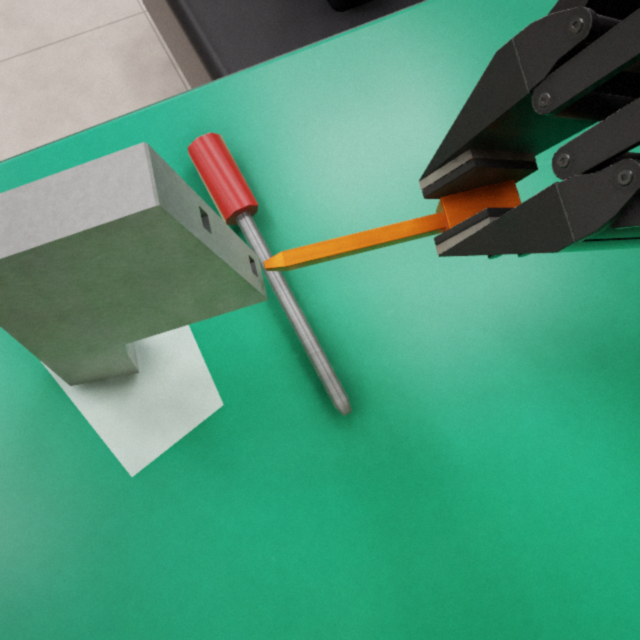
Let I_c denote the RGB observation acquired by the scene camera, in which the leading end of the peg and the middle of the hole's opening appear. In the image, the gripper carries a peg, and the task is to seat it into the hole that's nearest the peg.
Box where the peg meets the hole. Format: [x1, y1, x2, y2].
[220, 200, 380, 360]
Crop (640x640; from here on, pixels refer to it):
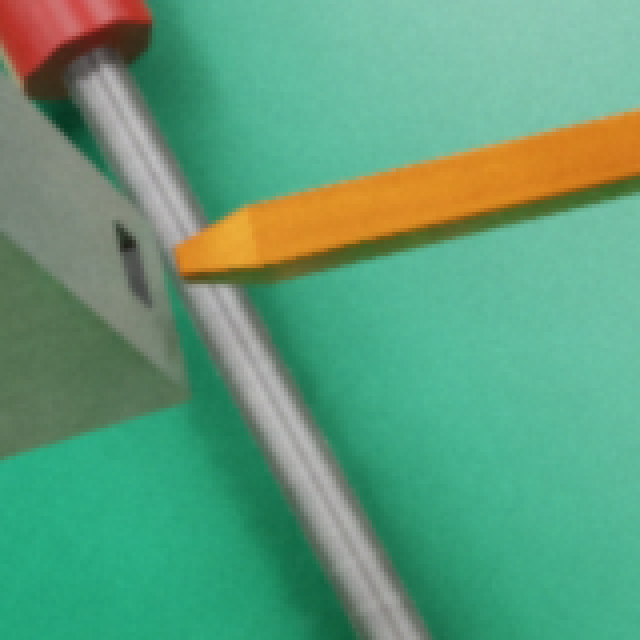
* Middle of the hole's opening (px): (133, 265)
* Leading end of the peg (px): (177, 265)
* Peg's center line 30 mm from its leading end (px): (573, 167)
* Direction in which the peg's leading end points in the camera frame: [-0.97, 0.24, 0.01]
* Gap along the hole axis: 2.8 mm
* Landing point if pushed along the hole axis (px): (142, 276)
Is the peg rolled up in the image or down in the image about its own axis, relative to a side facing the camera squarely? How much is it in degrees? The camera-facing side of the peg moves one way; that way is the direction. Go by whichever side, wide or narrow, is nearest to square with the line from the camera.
Can't tell exactly from this view: somewhere between 21° up and 7° down. I'd look again from closer, or from another side.
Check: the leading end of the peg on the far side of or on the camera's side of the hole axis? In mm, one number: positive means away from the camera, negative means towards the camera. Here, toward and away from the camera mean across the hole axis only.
1.8
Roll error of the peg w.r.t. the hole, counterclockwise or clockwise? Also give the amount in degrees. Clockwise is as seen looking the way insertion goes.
Unclear from this view: probably between 10° clockwise and 18° counterclockwise. I'd look again from closer, or from another side.
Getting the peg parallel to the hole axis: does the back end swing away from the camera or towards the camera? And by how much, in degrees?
Towards, 8°
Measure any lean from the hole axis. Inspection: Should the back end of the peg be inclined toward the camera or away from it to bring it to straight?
The back end should be inclined 8° toward the camera.
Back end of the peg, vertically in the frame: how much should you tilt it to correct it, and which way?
4°, up
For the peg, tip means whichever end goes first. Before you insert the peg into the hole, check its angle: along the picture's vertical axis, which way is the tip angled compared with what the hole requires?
Up
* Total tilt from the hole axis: 9°
